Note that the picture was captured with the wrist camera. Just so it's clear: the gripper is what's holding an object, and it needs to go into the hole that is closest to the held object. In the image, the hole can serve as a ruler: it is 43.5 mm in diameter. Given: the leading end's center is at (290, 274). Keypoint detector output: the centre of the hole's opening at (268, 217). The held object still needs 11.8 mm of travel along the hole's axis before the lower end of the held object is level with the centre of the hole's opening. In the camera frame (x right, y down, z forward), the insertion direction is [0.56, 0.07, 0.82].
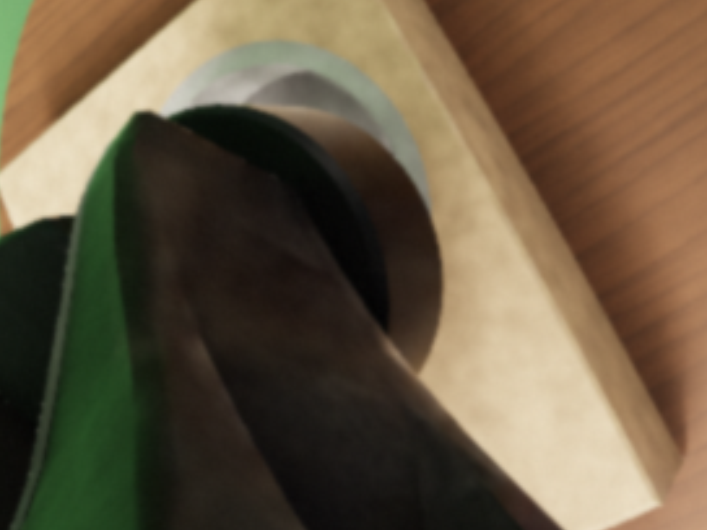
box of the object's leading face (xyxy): [160, 106, 446, 435]
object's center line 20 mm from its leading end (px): (192, 297)
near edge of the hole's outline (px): (405, 189)
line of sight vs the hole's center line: 34°
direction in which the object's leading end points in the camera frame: [0.56, 0.06, 0.82]
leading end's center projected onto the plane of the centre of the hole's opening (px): (337, 263)
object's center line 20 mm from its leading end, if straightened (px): (191, 295)
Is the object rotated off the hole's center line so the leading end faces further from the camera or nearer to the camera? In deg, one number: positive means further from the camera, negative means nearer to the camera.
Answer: 0
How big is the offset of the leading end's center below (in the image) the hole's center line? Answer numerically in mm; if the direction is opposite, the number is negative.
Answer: 8.0
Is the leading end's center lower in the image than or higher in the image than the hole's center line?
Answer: lower
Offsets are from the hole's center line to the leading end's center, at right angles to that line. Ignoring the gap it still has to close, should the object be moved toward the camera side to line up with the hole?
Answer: No
